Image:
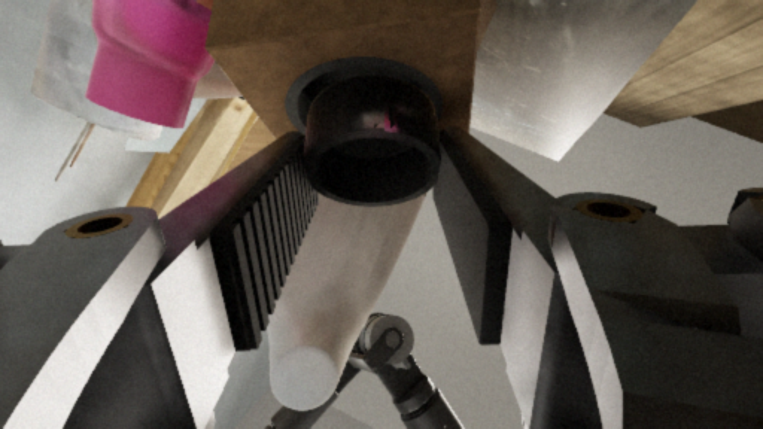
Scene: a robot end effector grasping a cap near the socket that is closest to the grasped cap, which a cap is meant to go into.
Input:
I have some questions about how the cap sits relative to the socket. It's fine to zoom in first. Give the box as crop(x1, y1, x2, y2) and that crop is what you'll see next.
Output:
crop(210, 0, 530, 320)
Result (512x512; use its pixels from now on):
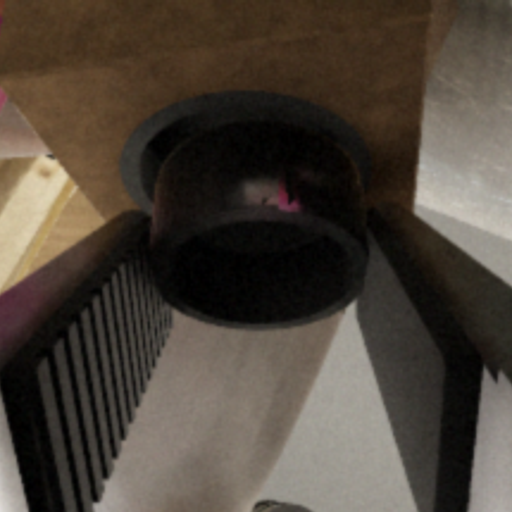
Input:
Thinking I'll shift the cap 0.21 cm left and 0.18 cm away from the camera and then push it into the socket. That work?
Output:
Not yet. Swing the cap's tail end 5.9° away from the camera, pivoting on its leading end. Then make that move, and slide it straight in.
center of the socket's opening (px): x=247, y=181
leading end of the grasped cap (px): x=259, y=193
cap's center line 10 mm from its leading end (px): x=259, y=241
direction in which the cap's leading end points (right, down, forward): [-0.02, -0.89, 0.45]
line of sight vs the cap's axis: 49.8°
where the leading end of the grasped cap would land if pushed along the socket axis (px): x=259, y=174
